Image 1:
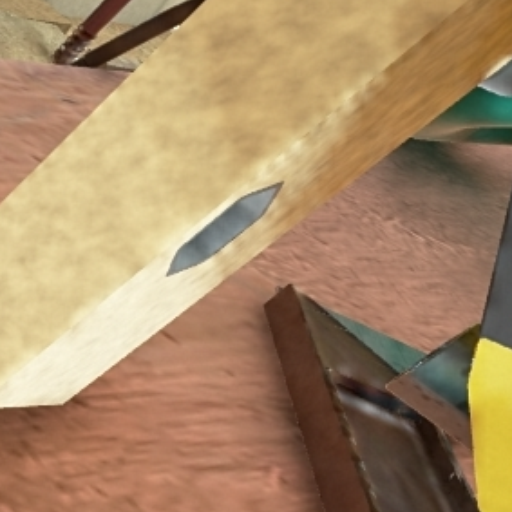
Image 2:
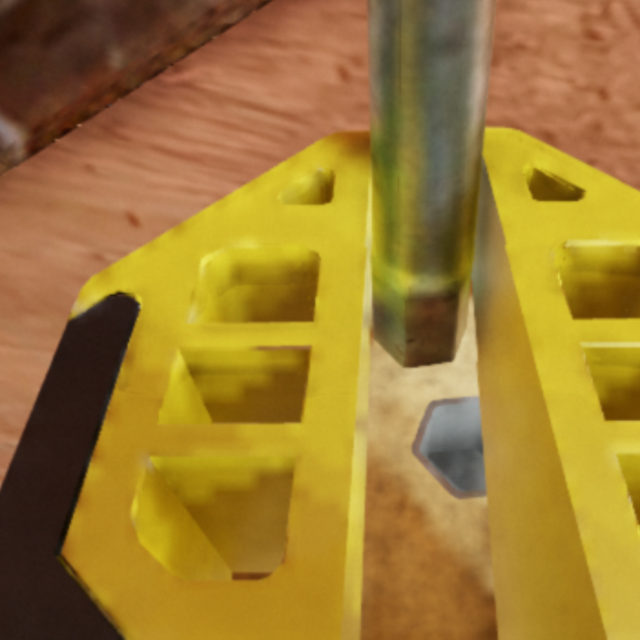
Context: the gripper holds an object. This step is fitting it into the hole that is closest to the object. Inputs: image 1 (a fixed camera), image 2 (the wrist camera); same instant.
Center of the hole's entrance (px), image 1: [222, 231]
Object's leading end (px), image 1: [429, 355]
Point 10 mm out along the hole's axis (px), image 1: [284, 280]
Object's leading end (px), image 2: [420, 331]
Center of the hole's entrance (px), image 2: [473, 444]
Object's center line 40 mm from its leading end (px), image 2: [428, 88]
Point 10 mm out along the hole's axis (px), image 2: [483, 406]
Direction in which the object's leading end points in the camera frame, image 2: [0.04, 0.69, 0.72]
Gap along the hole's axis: 26 mm
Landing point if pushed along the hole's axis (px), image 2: [402, 440]
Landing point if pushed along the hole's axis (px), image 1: [257, 223]

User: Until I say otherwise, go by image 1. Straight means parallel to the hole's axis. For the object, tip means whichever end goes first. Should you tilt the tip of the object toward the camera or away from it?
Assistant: away

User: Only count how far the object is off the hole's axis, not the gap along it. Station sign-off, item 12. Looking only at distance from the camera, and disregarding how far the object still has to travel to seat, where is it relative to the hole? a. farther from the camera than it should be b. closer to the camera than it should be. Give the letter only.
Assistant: a

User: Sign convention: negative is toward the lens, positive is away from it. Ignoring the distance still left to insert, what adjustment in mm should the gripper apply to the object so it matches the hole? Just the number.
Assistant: -10

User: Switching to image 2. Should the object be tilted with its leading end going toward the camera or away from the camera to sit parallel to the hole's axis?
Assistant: Toward
